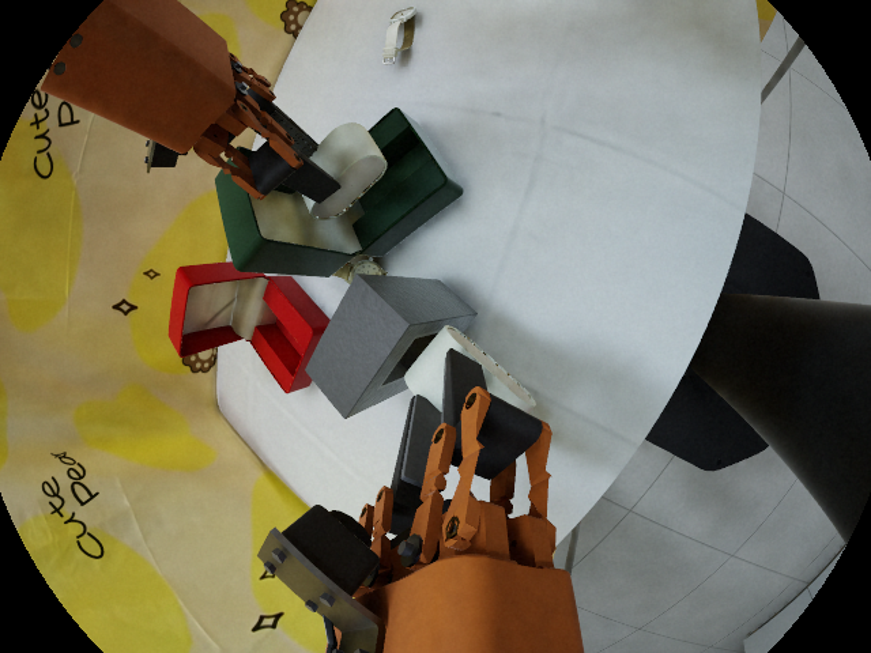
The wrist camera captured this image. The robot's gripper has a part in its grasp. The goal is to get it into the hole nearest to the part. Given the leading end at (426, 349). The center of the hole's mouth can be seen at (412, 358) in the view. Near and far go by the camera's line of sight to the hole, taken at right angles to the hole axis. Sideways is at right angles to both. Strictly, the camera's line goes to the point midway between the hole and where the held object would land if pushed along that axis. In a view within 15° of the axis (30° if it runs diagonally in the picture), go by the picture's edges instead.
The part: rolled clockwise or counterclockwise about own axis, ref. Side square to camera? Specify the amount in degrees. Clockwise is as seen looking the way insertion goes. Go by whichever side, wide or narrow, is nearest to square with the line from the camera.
Counterclockwise, 16°
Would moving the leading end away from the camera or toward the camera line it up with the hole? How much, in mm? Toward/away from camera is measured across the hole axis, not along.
Unclear from this view: somewhere between 1.0 mm toward and 14.0 mm away. I'd look again from closer, or from another side.
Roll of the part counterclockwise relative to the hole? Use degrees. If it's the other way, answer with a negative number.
-9
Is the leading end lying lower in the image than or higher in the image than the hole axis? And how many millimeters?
Higher, 11.0 mm
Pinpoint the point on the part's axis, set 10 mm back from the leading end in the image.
(437, 359)
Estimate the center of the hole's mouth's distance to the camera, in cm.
22.1 cm
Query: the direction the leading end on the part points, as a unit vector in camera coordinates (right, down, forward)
[-0.71, -0.64, 0.28]
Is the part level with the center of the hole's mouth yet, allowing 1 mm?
No
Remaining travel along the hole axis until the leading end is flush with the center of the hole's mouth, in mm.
5.2 mm
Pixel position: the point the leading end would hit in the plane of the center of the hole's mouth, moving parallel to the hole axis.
(421, 343)
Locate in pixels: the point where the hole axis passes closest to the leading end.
(418, 363)
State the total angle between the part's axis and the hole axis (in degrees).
1°
